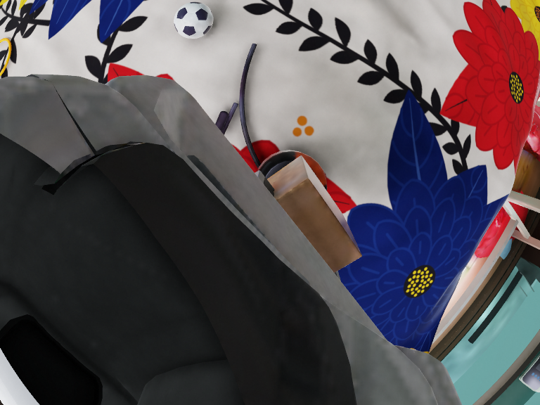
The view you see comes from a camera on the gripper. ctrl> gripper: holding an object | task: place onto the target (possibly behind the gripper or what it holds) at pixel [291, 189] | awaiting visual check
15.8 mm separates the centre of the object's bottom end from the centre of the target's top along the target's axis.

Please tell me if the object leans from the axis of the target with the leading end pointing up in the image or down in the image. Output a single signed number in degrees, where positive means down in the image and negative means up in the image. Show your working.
Leading end at (291, 208)
10 mm back along its center line: (291, 213)
If it were straight, that would be at (293, 211)
The difference has a component of 1.8 px down in the image
At about 1.32 px/mm, that's 1.8 / 1.32 = 1.4 mm
Its back end leans asin(1.4 / 10) = 8° that way, so its leading end points up in the image
=> -8
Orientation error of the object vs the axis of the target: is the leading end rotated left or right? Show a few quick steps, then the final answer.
Leading end at (291, 208)
10 mm back along its center line: (291, 213)
If it were straight, that would be at (293, 211)
The difference has a component of 1.3 px left
At about 1.37 px/mm, that's 1.3 / 1.37 = 0.9 mm
Its back end leans asin(0.9 / 10) = 5° that way, so its leading end points right
=> right
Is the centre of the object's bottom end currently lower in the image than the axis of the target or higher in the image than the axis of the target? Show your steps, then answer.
Leading end at (291, 208), target at (291, 189)
Gap along the axis ≈ 15.8 mm
Pushed straight on, it lands at (289, 202)
Its miss has a component of 13.3 px down in the image
Scale that way ≈ 1.2 px/mm
Offset = 13.3 / 1.2 = 11.1 mm
=> lower
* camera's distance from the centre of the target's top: 21.4 cm
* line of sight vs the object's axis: 23°
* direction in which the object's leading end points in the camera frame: [0.05, -0.38, 0.93]
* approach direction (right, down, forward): [-0.05, -0.24, 0.97]
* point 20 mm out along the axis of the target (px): (294, 195)
